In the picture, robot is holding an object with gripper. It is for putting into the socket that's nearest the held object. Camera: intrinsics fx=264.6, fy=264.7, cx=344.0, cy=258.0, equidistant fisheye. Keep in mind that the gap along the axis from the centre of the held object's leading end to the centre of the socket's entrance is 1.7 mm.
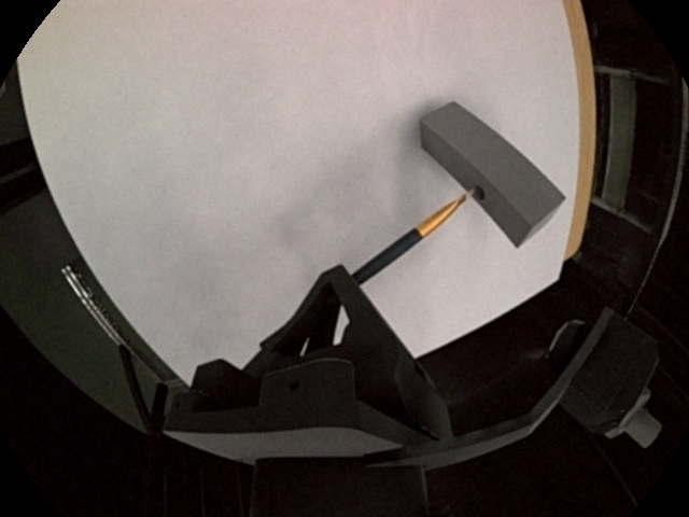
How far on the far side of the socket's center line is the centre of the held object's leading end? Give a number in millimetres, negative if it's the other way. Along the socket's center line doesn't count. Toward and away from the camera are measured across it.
0.2
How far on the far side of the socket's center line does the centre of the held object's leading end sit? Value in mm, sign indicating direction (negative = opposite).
0.2
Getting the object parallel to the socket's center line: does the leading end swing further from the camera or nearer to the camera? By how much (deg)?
0.1° nearer
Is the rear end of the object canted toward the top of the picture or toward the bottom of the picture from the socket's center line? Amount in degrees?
3.7° down
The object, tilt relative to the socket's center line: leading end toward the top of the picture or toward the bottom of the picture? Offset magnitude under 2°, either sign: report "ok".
Up
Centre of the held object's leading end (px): (474, 189)
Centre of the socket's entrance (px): (479, 193)
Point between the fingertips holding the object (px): (336, 274)
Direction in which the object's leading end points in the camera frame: [0.80, -0.59, -0.06]
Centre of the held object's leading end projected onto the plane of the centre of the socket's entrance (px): (476, 188)
